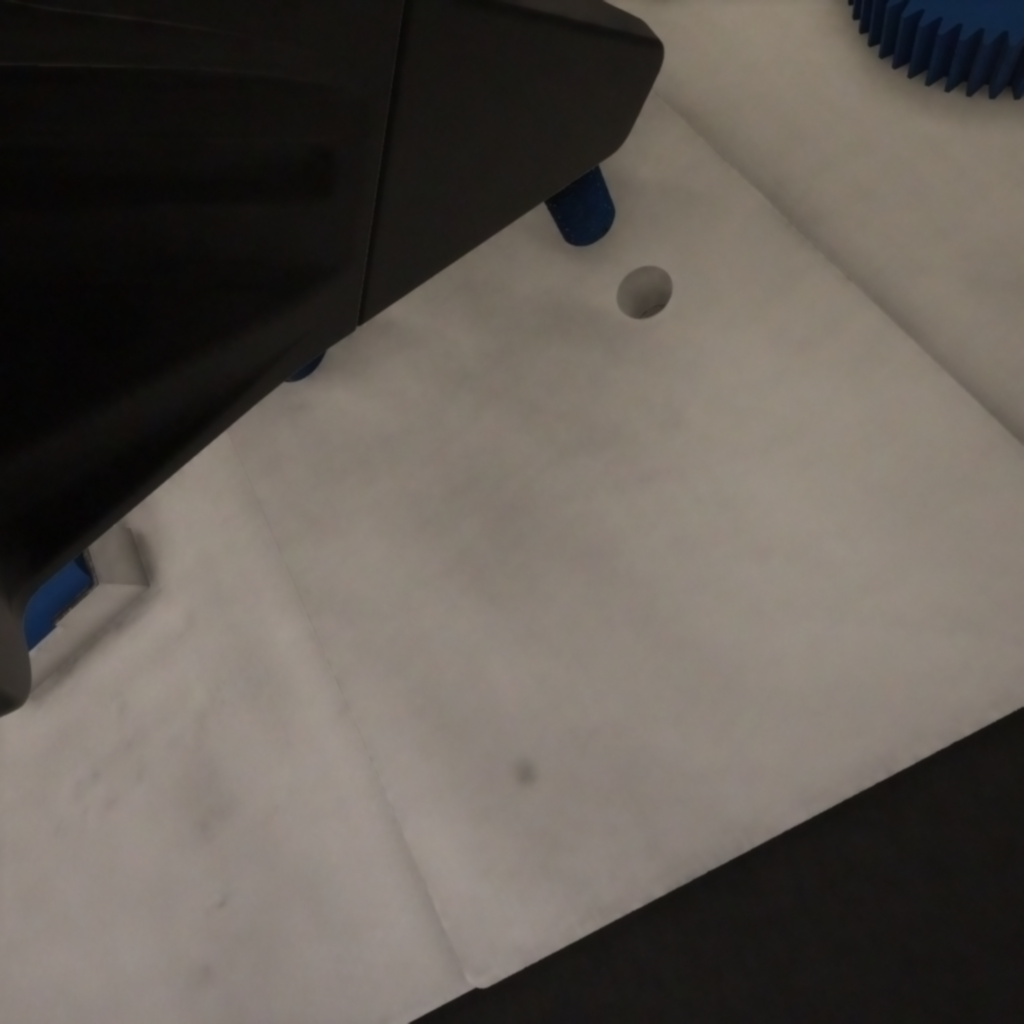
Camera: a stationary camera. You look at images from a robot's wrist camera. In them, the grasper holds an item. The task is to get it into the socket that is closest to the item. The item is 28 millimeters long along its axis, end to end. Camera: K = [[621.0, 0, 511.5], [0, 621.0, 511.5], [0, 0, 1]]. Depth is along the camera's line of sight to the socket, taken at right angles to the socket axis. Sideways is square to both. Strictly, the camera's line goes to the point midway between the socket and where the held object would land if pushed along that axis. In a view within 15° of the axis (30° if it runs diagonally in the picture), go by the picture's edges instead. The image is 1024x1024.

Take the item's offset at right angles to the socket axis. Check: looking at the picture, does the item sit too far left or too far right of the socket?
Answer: Too far left

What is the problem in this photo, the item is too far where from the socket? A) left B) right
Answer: A

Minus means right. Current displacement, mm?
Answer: 3 mm

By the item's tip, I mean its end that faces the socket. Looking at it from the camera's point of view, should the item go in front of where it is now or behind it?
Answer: front

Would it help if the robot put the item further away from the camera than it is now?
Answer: No

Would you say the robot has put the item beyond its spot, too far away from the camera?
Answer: Yes
